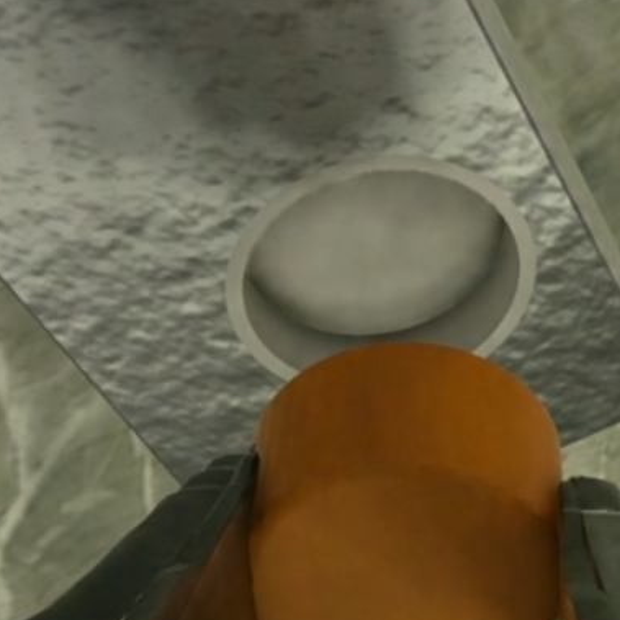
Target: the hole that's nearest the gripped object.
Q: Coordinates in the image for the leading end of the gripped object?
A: [406, 464]

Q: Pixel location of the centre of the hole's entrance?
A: [383, 283]

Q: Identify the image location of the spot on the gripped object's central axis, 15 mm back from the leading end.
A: [402, 586]

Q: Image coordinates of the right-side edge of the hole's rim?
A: [519, 257]

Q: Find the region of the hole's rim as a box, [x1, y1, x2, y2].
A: [242, 169, 519, 386]

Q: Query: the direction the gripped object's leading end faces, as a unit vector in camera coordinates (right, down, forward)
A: [-0.01, -0.56, 0.83]

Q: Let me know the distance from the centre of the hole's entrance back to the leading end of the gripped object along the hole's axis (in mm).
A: 35 mm

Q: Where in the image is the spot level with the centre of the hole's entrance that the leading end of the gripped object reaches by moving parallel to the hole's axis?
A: [362, 231]

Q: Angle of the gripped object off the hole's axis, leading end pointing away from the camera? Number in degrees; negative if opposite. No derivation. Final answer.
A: +5

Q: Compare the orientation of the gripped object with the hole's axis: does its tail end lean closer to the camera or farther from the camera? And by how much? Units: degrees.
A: closer, 5°

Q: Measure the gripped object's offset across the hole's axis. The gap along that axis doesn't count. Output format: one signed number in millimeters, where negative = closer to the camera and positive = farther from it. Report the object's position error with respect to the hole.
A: -8

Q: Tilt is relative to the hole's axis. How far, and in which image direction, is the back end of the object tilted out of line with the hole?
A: 8° to the left

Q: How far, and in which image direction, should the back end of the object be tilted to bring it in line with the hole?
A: 8° to the right
